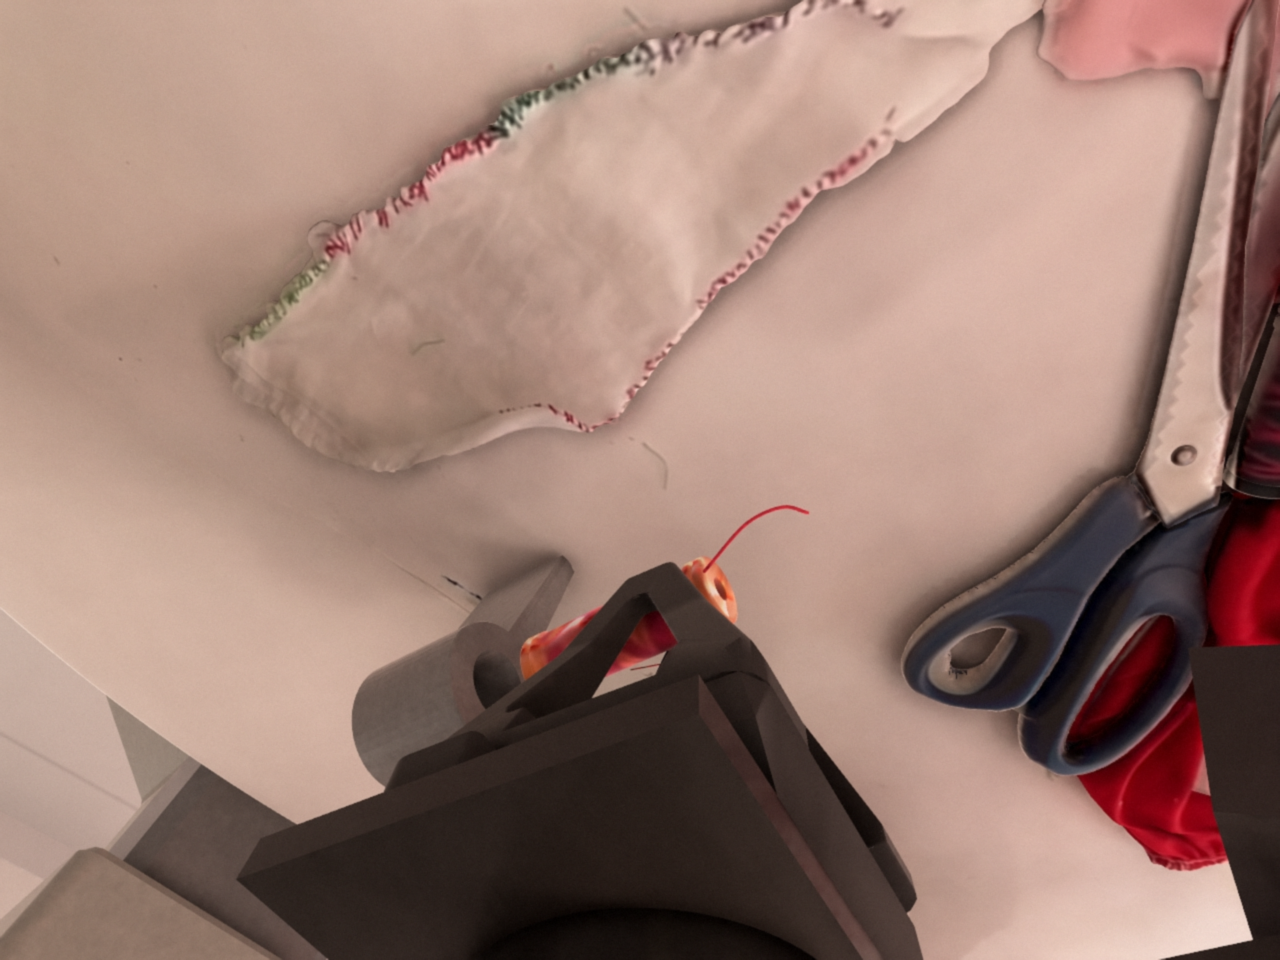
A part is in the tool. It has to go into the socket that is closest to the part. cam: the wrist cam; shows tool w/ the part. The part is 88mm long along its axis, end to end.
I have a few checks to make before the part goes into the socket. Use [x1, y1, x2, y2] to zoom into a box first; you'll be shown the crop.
[380, 430, 780, 830]
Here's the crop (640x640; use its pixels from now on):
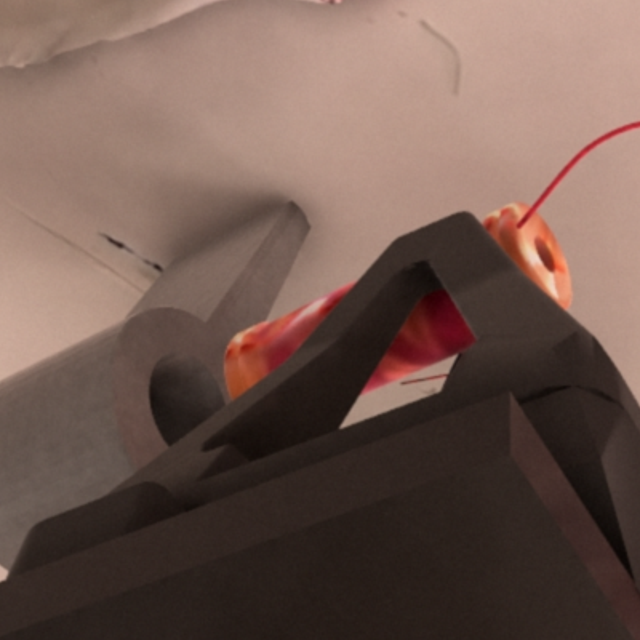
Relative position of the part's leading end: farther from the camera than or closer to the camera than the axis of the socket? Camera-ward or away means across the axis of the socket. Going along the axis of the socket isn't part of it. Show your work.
Leading end at x=255, y=384, socket at x=190, y=408
Gap along the axis ≈ 12.1 mm
Pushed straight in, it lands at x=204, y=407
Its miss has a component of 13.3 px farther from the camera
Scale that way ≈ 3.52 px/mm
Offset = 13.3 / 3.52 = 3.8 mm
Final answer: farther
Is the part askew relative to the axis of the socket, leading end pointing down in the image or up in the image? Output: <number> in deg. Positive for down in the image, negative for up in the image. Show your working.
Leading end at x=255, y=384
50 mm back along its center line: x=494, y=276
If it were straight, that would be at x=494, y=279
The difference has a component of 3.4 px up in the image
At about 6.27 px/mm, that's 3.4 / 6.27 = 0.5 mm
Its rear end leans asin(0.5 / 50) = 1° that way, so its leading end points down in the image
Final answer: 1
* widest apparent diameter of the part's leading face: 109 px
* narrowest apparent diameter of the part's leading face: 62 px
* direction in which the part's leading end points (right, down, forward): [-0.82, 0.44, 0.36]
